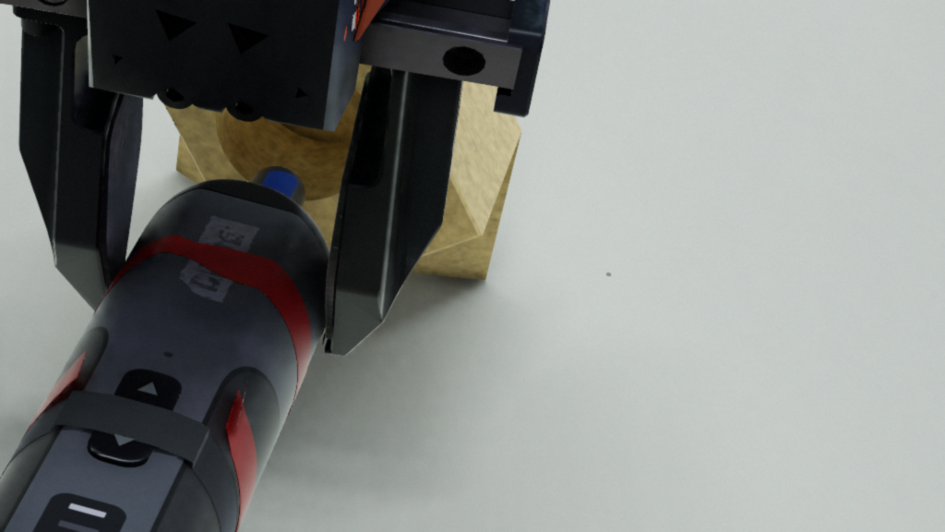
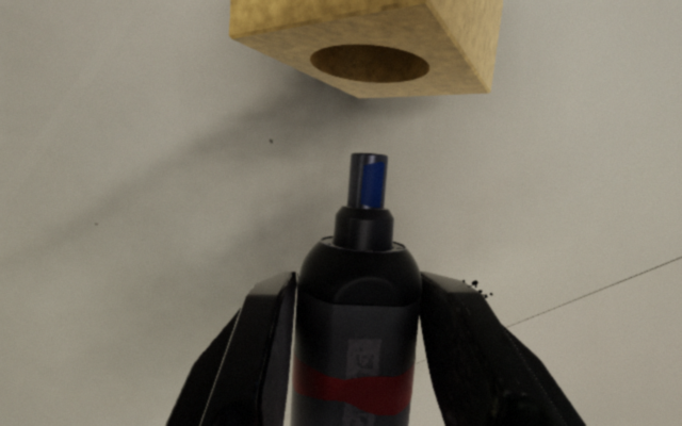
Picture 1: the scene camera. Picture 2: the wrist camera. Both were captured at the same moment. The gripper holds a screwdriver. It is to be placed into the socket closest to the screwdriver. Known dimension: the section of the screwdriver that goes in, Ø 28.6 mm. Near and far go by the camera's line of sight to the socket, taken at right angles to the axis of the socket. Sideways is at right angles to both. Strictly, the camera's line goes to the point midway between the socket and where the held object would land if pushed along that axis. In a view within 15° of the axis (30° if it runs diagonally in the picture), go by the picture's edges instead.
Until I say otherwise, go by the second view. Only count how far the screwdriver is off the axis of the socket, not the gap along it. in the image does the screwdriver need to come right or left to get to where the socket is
left

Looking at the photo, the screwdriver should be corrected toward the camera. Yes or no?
Yes

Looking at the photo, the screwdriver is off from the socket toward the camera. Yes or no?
No

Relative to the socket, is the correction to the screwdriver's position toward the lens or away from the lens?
Toward the lens
